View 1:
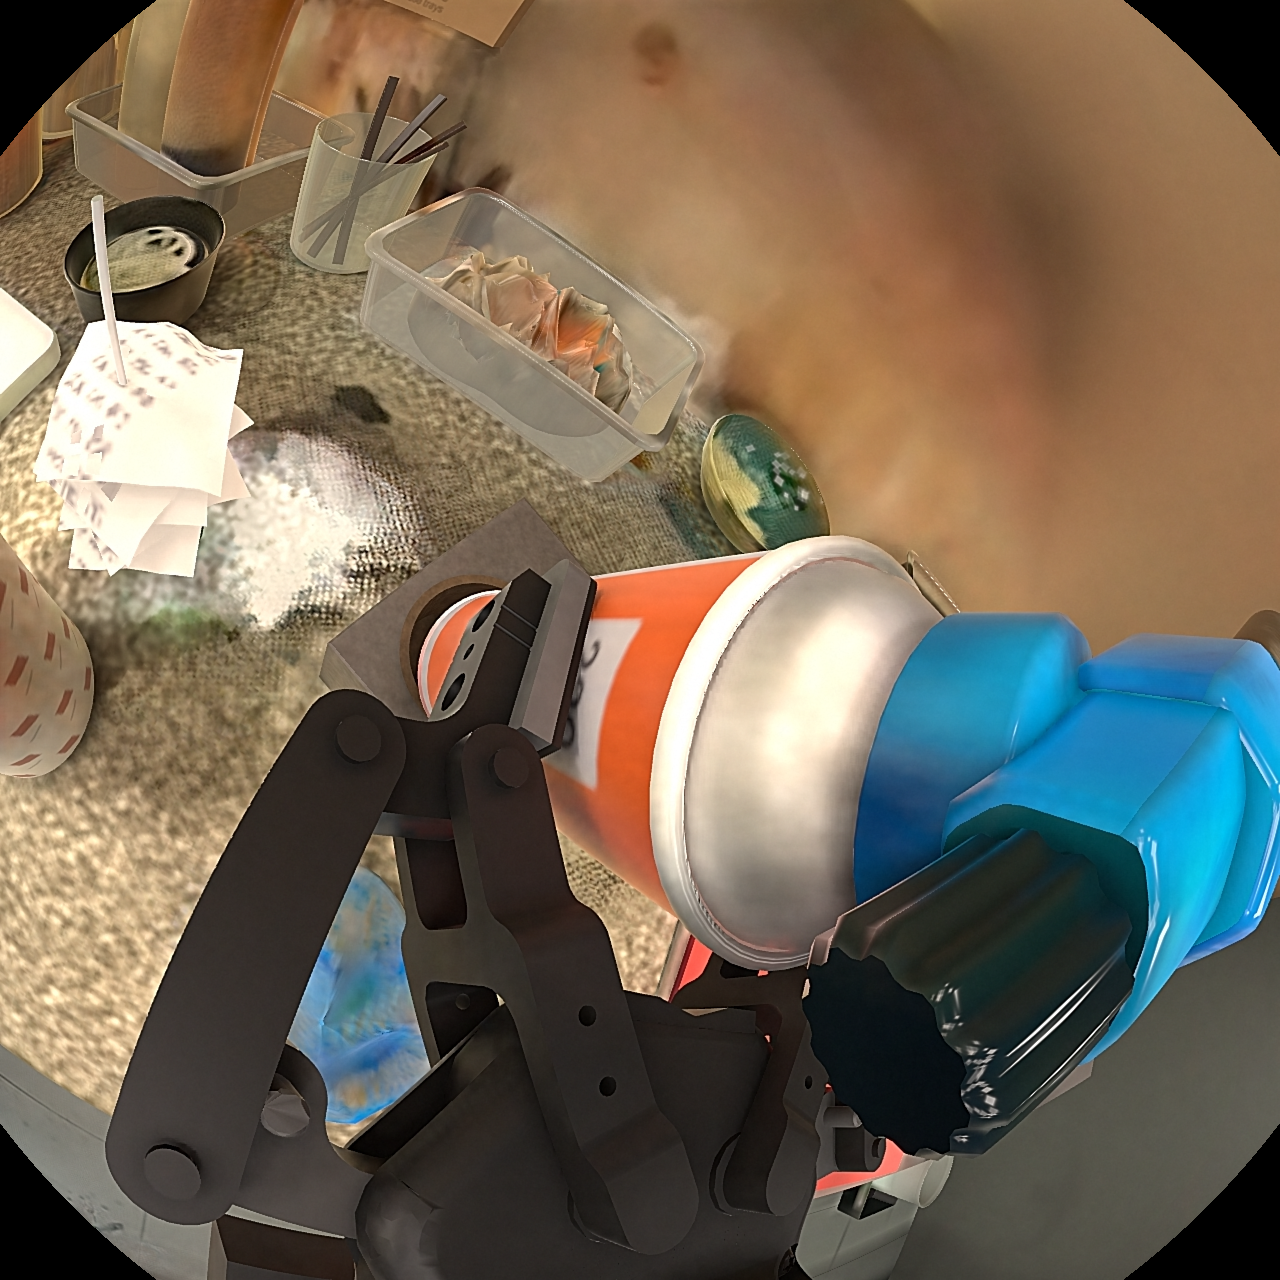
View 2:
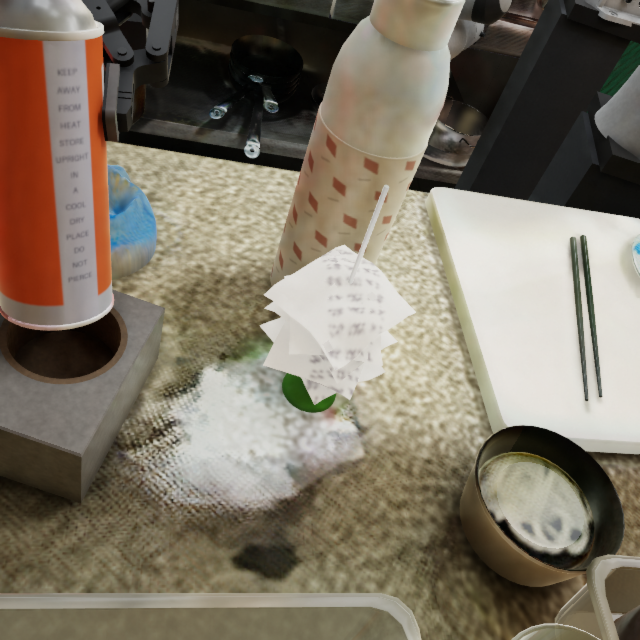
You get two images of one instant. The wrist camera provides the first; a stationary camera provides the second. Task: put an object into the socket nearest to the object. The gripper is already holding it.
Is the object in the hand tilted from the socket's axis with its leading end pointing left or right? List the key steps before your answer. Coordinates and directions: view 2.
Leading end at (57, 303)
50 mm back along its center line: (51, 227)
If it were straight, that would be at (56, 243)
The difference has a component of 4.7 px left
At about 1.9 px/mm, that's 4.7 / 1.9 = 2.5 mm
Its rear end leans asin(2.5 / 50) = 3° that way, so its leading end points right
Final answer: Right

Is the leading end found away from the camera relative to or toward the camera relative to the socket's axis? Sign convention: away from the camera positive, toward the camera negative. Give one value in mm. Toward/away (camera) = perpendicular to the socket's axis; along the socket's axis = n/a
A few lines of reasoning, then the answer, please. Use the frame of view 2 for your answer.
View 2: leading end at (57, 303), socket at (65, 334)
View 1: leading end at (499, 674), socket at (485, 656)
Let g be the gap along the axis, d the offset away from view 2's camera, and s the offset to the right in view 2
s ≈ -3.7 mm
In view 2 it looks 19.3 mm out along the axis: 0.63 g + 0.77 d = 19.3
In view 1 it looks -0.1 mm out along the axis: 0.44 g - 0.76 d - 0.47 s = -0.1
Solving: g = 16.2 mm, d = 11.8 mm
Final answer: +11.8

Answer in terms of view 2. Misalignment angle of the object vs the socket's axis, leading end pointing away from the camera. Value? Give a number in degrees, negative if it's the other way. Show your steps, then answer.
Leading end at (57, 303)
50 mm back along its center line: (51, 227)
If it were straight, that would be at (56, 243)
The difference has a component of 20.0 px away from the camera
At about 1.22 px/mm, that's 20.0 / 1.22 = 16.4 mm
Its rear end leans asin(16.4 / 50) = 19° that way, so its leading end points toward the camera
Final answer: -19
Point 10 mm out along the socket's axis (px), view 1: (493, 649)
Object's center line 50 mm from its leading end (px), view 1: (548, 688)
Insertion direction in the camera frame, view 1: [-0.58, 0.29, 0.76]
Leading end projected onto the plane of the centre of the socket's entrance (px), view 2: (58, 320)
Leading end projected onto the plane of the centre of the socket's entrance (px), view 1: (485, 684)
